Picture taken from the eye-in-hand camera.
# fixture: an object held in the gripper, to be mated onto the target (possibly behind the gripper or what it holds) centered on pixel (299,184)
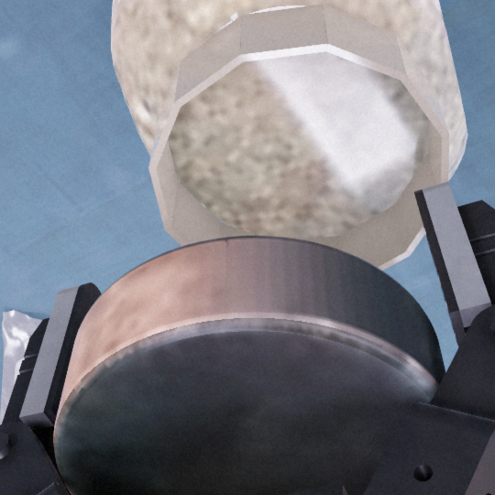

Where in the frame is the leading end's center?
(255, 375)

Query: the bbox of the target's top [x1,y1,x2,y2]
[151, 44, 450, 294]

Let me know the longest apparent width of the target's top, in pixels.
301 px

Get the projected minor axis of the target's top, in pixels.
247 px

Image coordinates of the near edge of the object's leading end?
(248, 231)

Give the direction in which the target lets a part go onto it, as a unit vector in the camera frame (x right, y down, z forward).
[0.02, -0.65, 0.76]

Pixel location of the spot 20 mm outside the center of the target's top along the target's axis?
(303, 248)

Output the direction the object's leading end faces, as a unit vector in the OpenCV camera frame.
[0.02, -0.64, 0.77]

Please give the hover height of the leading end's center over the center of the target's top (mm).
33 mm

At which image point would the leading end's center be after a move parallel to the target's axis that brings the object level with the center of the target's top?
(257, 259)

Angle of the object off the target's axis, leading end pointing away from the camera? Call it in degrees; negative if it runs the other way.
1

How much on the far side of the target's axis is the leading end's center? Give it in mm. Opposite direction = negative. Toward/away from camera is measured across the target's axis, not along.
19

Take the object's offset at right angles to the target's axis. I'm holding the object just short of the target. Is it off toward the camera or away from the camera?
It's off away from the camera.
